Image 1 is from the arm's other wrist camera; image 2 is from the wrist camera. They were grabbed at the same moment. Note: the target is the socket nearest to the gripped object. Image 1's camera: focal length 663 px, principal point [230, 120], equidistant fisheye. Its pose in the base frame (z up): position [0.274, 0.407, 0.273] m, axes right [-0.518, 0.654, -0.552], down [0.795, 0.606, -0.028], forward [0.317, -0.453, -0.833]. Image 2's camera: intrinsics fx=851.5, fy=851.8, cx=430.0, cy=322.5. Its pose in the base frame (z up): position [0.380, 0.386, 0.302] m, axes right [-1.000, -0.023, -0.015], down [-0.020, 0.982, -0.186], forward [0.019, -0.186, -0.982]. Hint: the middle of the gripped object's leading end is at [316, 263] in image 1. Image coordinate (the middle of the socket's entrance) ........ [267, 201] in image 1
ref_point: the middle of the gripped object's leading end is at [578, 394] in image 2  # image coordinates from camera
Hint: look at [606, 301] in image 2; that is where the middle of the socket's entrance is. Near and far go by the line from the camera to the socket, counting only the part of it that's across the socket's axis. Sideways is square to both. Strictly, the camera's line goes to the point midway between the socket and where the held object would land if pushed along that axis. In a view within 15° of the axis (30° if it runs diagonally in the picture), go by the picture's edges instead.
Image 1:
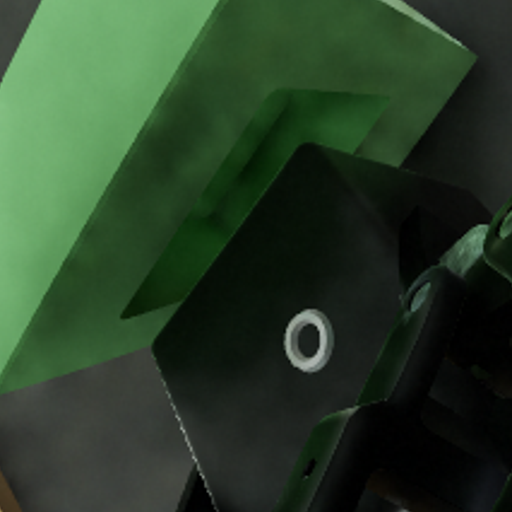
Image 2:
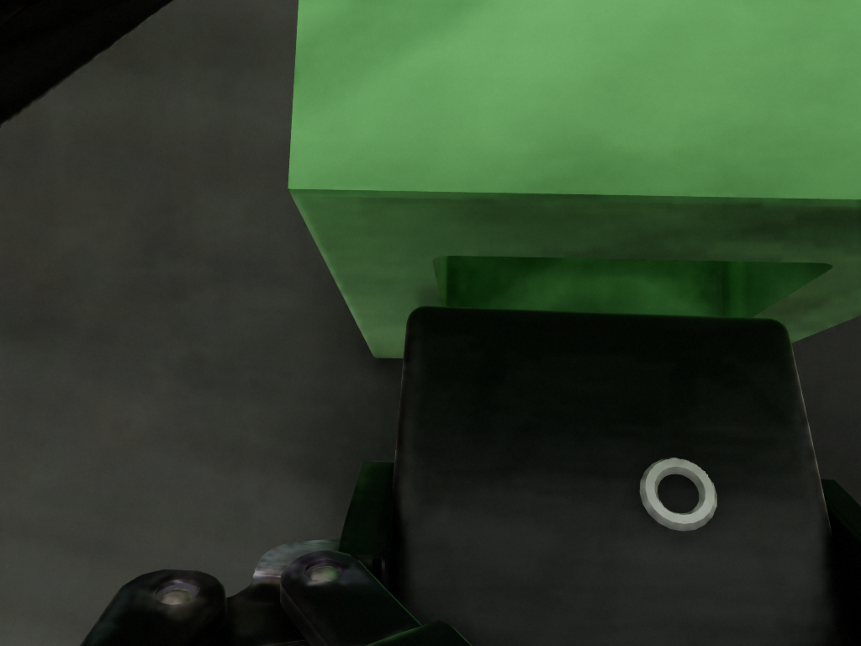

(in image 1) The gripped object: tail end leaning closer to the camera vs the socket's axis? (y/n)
yes

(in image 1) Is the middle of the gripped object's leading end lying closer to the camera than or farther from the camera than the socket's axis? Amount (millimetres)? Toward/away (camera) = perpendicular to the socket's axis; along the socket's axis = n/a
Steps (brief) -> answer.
Image 1: leading end at [316, 263], socket at [267, 201]
Image 2: leading end at [578, 394], socket at [606, 301]
Let g be the gap along the axis, d the offset away from image 1's camera, and s the offset downward in image 1
s ≈ 3.0 mm
In image 1 it looks 21.9 mm out along the axis: 0.94 g + 0.34 d = 21.9
In image 2 it looks -6.4 mm across the axis (right is positive): -0.58 d - 0.82 s = -6.4
Solving: g = 20.8 mm, d = 6.8 mm
So: farther, 6.8 mm

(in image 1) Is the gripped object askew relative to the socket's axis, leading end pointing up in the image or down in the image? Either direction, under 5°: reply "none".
up

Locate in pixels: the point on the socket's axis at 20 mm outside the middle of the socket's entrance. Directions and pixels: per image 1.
[317, 249]

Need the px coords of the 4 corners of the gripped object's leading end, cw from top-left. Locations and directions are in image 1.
[306, 125], [465, 187], [321, 353], [147, 341]

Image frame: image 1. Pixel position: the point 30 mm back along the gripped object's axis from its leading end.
[370, 345]

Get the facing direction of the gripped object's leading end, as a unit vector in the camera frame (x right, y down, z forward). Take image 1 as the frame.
[-0.38, -0.56, 0.74]

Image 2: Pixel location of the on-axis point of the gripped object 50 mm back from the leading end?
[592, 619]

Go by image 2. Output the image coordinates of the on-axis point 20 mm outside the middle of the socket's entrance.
[607, 389]

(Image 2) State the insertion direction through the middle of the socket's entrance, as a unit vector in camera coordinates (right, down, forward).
[0.02, -0.98, 0.19]

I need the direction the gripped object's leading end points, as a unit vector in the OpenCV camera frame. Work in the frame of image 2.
[0.04, -0.83, 0.56]

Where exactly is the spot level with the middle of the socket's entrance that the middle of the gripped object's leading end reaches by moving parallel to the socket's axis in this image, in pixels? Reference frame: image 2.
[577, 305]

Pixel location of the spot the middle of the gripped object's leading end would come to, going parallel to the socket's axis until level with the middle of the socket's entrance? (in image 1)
[266, 214]

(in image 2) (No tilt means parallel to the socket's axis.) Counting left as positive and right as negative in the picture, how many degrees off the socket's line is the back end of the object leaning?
-3°

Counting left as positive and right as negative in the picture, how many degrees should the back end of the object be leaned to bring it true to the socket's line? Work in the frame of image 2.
3°
